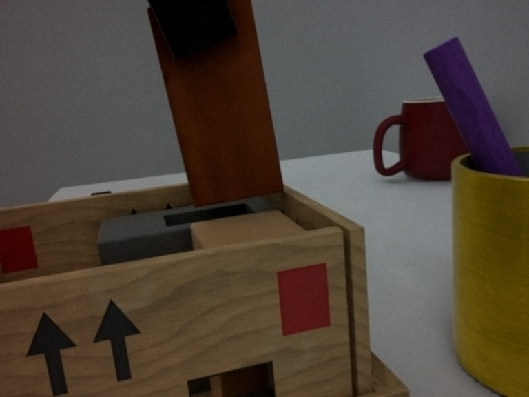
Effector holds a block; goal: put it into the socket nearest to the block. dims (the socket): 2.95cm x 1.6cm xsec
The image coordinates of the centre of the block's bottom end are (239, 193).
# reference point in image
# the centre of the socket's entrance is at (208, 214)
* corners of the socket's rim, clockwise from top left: (162, 215), (244, 203), (256, 212), (166, 226)
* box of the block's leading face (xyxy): [193, 178, 285, 209]
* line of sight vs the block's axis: 73 deg
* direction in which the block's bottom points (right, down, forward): [0.18, 0.93, 0.31]
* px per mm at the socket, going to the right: 3.0
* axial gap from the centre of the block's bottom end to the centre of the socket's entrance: 8 mm
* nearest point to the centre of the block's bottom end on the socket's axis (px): (205, 191)
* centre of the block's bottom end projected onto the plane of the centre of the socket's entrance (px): (242, 217)

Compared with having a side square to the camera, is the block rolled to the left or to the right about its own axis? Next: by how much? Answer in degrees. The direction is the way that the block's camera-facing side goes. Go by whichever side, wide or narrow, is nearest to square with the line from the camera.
left, 4 deg

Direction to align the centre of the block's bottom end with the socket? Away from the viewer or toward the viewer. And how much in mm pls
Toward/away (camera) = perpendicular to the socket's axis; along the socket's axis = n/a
away, 9 mm

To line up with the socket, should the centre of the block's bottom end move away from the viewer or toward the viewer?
away

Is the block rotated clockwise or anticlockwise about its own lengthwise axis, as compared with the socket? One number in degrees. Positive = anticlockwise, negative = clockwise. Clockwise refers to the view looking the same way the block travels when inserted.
-14

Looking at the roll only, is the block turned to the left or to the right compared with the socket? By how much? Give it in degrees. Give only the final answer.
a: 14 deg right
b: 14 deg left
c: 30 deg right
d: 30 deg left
b

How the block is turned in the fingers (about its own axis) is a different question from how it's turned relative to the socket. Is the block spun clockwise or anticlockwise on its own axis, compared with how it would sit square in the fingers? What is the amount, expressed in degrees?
clockwise, 10 deg

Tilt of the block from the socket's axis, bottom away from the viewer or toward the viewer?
away

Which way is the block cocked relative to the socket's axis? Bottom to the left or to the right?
right

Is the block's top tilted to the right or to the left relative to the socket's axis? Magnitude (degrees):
left, 6 deg
